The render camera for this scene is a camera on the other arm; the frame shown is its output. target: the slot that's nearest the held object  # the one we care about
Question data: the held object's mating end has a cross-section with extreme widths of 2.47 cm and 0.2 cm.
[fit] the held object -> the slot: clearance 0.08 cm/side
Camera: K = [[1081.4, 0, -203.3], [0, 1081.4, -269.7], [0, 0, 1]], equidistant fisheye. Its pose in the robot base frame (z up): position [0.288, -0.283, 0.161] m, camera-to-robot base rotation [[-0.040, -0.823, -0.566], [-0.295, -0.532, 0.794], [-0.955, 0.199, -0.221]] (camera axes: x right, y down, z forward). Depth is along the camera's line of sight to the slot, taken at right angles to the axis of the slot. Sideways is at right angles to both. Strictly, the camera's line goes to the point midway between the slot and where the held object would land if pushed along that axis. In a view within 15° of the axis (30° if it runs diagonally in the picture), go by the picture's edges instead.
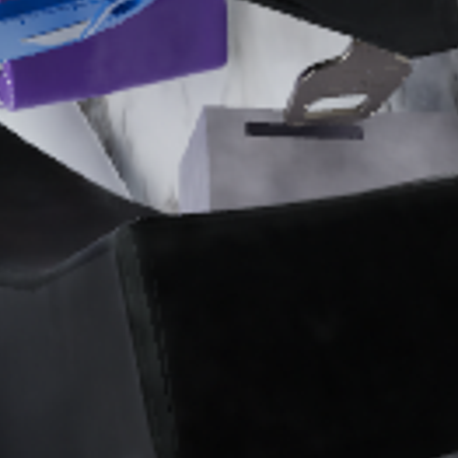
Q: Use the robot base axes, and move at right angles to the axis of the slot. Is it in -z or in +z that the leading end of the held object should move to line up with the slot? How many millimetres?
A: 3.7 mm +z
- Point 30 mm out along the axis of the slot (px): (350, 38)
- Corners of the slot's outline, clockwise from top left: (244, 121), (361, 125), (364, 139), (246, 135)
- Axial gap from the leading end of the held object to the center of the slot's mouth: 2.5 mm
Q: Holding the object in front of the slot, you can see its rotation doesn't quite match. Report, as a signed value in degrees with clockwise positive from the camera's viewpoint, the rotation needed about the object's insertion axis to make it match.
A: +11 degrees
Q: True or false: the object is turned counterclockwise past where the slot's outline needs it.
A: True
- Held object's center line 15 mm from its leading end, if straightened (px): (347, 76)
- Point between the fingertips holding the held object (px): (390, 34)
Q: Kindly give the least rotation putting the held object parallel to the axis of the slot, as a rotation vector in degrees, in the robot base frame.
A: [0, -5, 3]
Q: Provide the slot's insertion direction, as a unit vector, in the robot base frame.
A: [-1.00, 0.00, 0.00]
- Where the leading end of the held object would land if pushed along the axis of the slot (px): (321, 127)
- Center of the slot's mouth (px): (305, 131)
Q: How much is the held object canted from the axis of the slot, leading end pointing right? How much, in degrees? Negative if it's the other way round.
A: -5
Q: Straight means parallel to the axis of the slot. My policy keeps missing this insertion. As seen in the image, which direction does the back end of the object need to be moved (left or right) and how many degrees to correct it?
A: Left, 5 degrees
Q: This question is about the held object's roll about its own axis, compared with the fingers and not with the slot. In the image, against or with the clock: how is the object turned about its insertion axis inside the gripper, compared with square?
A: against the clock
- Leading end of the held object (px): (325, 120)
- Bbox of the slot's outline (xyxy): [244, 121, 364, 139]
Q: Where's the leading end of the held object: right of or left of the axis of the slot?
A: Right
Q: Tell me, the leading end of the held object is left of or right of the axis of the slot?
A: Right
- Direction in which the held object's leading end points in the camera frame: [-0.05, 0.81, 0.59]
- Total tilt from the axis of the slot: 6°
